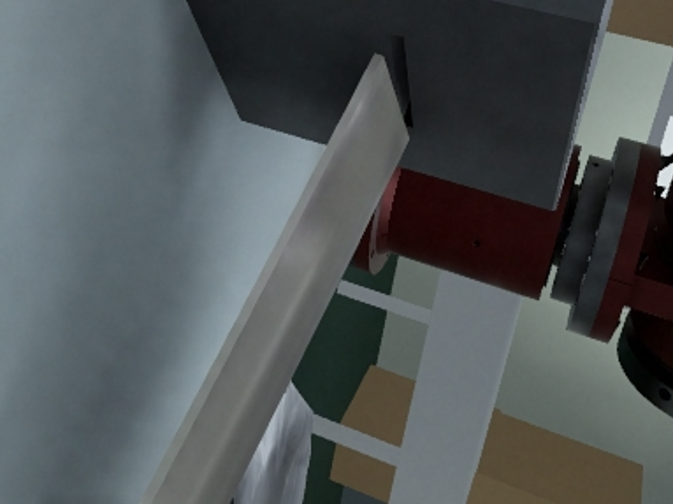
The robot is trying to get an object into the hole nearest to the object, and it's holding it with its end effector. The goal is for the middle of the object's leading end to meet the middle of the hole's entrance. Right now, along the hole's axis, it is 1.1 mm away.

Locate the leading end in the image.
(395, 96)
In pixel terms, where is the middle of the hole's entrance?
(402, 84)
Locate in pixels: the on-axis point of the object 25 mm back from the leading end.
(314, 257)
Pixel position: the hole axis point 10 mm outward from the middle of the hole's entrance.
(378, 149)
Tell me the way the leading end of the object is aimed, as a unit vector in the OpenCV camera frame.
[0.46, -0.81, 0.37]
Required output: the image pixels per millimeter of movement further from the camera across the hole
3.3
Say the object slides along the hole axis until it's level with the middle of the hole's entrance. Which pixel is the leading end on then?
(397, 89)
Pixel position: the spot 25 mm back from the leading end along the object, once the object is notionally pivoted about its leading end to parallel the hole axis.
(331, 265)
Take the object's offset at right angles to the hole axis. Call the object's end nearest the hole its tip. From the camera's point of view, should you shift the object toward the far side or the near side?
The near side
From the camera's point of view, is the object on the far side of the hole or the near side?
The far side
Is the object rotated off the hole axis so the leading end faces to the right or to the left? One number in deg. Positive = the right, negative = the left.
6
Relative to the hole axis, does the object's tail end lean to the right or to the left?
left
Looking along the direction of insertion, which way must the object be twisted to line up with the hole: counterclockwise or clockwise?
clockwise
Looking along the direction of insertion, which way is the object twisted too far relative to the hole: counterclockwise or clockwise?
counterclockwise
